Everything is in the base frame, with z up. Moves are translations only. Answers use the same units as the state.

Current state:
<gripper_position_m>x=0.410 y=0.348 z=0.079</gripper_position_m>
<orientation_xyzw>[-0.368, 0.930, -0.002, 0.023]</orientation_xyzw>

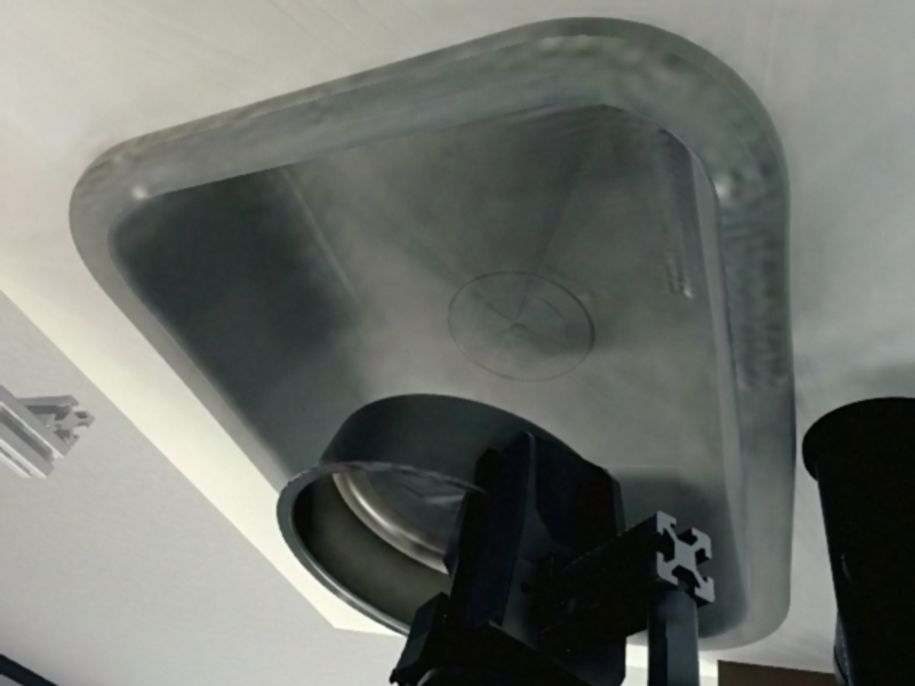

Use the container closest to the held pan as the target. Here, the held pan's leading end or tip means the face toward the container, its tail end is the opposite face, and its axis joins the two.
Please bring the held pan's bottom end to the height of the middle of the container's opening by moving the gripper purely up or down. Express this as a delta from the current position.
x=0.000 y=0.000 z=-0.009
